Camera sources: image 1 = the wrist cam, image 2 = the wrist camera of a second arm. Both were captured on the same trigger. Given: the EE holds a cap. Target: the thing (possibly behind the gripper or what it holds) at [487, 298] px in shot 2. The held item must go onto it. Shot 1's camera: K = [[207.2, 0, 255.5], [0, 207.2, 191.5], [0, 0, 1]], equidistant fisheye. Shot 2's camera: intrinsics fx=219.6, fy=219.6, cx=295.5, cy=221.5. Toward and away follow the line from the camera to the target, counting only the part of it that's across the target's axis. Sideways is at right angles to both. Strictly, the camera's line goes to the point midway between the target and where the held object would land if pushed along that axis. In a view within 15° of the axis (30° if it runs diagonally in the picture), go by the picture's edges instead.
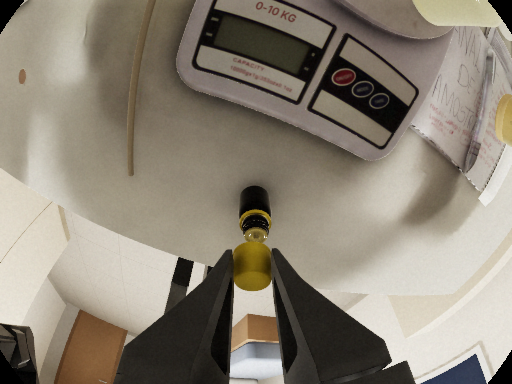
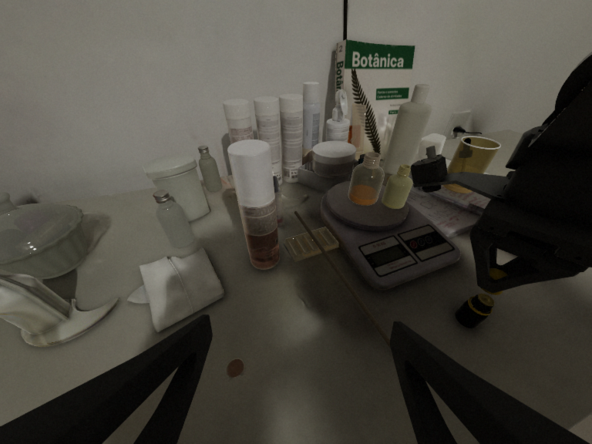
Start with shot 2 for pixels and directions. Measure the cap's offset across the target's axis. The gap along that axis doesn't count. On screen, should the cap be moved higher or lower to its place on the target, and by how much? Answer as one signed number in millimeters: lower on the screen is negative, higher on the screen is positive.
-6.0 mm
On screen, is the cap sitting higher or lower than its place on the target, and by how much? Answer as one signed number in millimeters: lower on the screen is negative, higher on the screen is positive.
+6.0 mm
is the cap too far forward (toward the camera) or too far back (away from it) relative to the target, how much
too far forward, 3.9 mm
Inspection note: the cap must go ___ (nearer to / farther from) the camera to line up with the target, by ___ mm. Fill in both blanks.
Farther from, 3.9 mm
